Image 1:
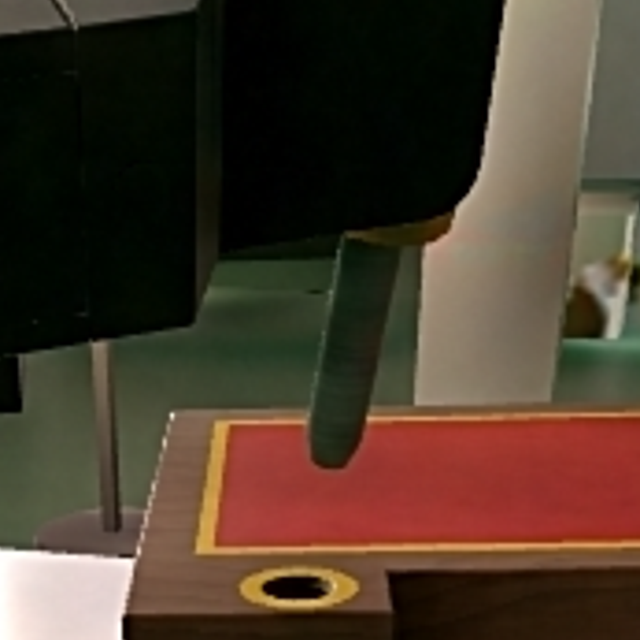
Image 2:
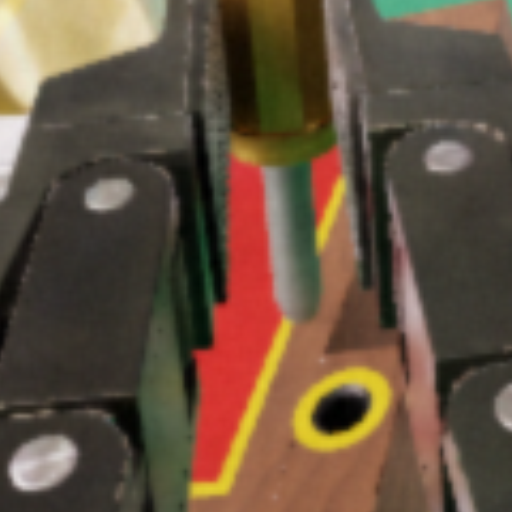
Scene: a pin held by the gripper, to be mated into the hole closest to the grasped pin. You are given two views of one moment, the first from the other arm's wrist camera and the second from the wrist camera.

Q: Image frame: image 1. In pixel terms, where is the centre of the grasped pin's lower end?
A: (328, 461)

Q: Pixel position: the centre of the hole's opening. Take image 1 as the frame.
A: (298, 587)

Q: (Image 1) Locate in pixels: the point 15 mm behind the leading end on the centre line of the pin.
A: (357, 314)

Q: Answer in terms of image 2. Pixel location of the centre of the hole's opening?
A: (341, 408)

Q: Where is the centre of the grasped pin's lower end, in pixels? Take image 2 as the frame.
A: (300, 315)

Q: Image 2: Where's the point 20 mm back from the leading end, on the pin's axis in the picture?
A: (287, 170)

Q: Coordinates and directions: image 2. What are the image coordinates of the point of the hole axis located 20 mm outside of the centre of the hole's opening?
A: (285, 282)

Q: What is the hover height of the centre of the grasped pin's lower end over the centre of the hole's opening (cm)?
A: 1.2

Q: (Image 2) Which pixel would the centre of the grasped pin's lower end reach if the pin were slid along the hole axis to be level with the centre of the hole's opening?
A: (334, 391)

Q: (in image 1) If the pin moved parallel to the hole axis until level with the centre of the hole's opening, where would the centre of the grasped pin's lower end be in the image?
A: (325, 581)

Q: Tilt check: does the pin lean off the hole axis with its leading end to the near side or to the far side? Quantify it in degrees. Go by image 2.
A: 0°

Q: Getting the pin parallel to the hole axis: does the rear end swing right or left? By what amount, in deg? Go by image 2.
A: 16° left

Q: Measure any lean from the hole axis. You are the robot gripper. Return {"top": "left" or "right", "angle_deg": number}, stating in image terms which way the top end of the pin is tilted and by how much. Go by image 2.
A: {"top": "right", "angle_deg": 16}

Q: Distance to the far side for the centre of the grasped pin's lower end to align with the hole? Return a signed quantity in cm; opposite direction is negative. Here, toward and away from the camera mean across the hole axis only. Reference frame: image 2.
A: -0.3

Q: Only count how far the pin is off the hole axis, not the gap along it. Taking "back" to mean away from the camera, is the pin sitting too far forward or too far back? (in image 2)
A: too far back
